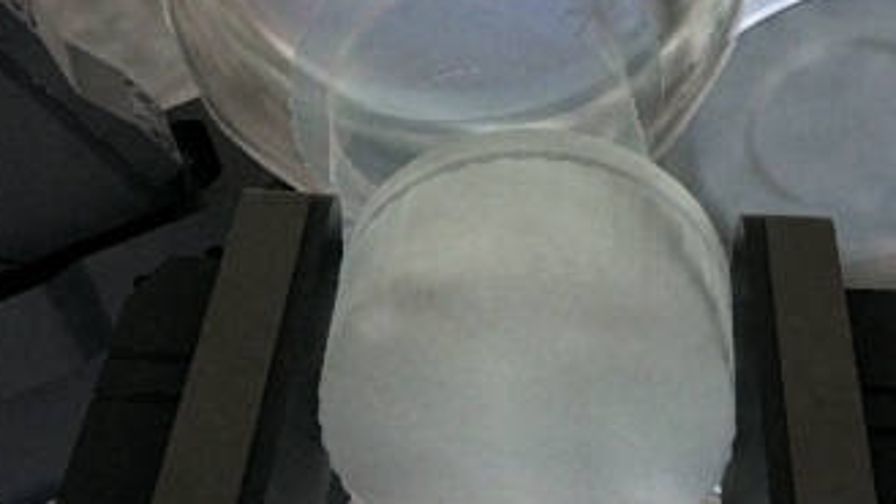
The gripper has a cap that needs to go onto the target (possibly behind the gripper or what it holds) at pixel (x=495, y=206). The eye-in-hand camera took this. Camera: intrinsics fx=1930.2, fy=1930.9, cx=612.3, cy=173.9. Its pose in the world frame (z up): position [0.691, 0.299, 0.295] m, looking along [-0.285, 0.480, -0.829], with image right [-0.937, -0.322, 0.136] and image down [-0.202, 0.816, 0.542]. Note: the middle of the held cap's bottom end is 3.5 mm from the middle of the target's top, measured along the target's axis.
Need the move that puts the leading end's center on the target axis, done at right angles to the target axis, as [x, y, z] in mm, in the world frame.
[4.6, -5.2, 0.0]
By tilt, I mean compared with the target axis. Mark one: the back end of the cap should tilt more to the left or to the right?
right
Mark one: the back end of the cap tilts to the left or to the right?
left
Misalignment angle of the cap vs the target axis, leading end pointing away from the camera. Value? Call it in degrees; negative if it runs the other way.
1
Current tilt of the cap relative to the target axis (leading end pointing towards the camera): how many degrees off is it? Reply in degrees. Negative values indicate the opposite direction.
-1
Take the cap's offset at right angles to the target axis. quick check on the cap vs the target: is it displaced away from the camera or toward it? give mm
away from the camera, 7 mm
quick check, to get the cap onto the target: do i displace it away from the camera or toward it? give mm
toward the camera, 7 mm
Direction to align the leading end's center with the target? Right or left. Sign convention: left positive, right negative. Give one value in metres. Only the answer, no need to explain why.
0.002
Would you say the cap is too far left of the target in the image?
No
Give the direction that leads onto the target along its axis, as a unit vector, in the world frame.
[0.00, 0.00, -1.00]
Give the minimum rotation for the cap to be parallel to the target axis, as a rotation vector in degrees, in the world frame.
[3, -9, 0]
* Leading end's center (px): [535, 296]
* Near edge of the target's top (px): [471, 66]
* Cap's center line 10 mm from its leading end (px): [528, 377]
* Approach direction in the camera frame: [-0.14, -0.54, 0.83]
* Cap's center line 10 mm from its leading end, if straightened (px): [549, 377]
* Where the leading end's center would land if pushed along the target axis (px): [531, 270]
